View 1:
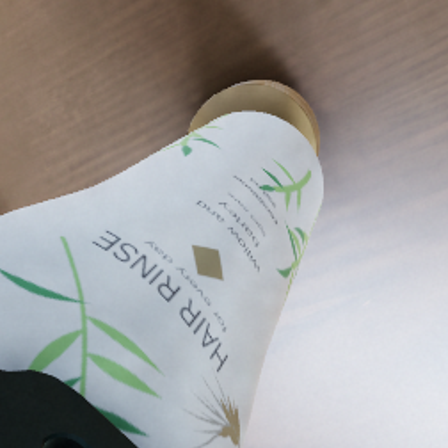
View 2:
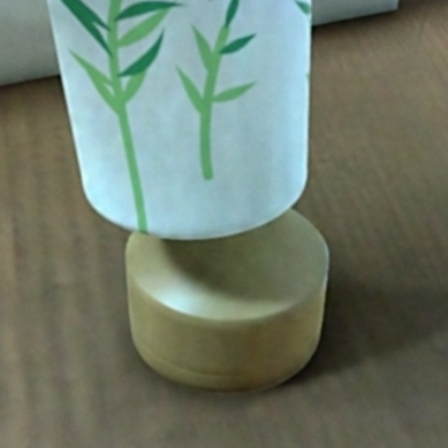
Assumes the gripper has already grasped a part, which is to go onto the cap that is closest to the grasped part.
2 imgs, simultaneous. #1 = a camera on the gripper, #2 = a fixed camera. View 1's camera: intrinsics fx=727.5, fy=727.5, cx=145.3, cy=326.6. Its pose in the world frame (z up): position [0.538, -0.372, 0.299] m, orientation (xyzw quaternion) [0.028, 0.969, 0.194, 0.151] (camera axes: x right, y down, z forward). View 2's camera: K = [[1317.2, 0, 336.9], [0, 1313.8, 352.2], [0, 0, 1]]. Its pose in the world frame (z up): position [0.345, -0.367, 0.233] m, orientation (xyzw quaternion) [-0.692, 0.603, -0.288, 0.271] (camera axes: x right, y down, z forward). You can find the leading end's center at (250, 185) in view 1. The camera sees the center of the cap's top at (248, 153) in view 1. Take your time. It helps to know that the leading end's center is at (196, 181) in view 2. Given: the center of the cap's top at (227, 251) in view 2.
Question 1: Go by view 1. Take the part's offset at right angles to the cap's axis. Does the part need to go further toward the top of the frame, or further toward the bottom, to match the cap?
Further toward the top
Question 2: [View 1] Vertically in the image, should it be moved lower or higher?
Higher
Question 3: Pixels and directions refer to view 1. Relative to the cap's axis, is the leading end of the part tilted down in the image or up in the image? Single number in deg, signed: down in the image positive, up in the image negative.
-5
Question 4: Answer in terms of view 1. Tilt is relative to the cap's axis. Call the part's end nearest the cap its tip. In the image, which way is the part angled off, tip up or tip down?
Tip up
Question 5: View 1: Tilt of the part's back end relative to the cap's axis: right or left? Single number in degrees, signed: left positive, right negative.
4
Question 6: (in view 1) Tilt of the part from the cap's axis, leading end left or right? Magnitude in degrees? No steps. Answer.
4° right
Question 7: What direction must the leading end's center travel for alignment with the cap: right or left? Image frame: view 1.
Left
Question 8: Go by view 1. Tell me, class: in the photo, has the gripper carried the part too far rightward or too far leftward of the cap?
It has carried it too far rightward.
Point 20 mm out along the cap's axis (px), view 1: (239, 164)
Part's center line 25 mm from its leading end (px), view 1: (231, 209)
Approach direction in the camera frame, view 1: [0.28, -0.38, 0.88]
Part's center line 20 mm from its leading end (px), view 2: (190, 100)
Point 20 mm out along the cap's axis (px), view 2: (229, 182)
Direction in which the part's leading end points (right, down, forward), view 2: [-0.01, 0.78, 0.62]
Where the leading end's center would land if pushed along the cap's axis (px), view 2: (196, 257)
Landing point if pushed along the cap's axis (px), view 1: (259, 172)
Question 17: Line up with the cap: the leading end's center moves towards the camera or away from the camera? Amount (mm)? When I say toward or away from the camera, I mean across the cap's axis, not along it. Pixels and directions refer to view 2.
2.2 mm away
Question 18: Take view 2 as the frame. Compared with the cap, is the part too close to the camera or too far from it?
Too close
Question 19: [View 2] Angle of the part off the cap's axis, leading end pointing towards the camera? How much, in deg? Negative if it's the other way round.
5
